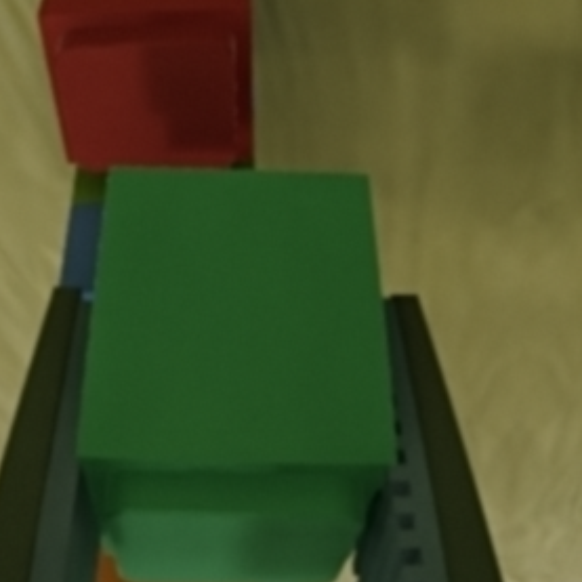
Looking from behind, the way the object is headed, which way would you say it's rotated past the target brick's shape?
Clockwise.

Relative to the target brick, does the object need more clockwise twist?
No.

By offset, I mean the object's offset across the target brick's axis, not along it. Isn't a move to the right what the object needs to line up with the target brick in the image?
No

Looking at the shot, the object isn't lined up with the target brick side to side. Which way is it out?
Right

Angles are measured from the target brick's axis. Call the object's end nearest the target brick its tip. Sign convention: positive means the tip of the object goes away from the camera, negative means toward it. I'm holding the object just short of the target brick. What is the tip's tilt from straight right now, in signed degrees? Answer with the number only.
-2

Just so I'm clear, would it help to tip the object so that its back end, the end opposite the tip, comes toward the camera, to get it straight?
Yes
